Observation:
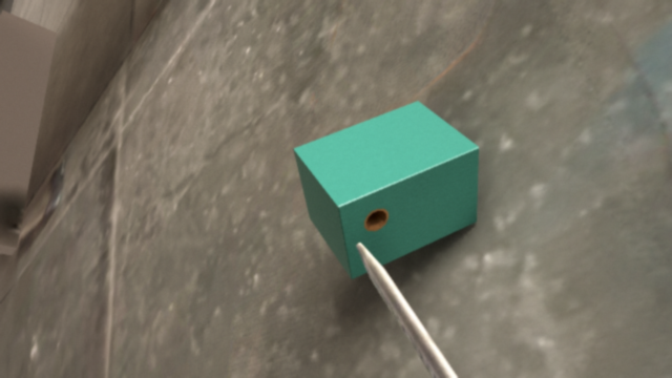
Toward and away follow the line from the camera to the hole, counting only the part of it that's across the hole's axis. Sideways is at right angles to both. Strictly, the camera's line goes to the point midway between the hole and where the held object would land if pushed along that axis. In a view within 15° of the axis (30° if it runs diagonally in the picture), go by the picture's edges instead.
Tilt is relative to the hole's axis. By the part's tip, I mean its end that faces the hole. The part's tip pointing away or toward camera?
away
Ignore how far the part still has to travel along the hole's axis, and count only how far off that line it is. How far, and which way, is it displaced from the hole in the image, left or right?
9.5 mm left
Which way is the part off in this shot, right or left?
It's off to the left.
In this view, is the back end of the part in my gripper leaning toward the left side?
Yes
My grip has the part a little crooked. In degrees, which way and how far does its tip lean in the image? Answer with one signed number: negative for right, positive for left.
-3°
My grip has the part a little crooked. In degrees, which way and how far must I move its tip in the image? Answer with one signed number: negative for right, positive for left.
3°
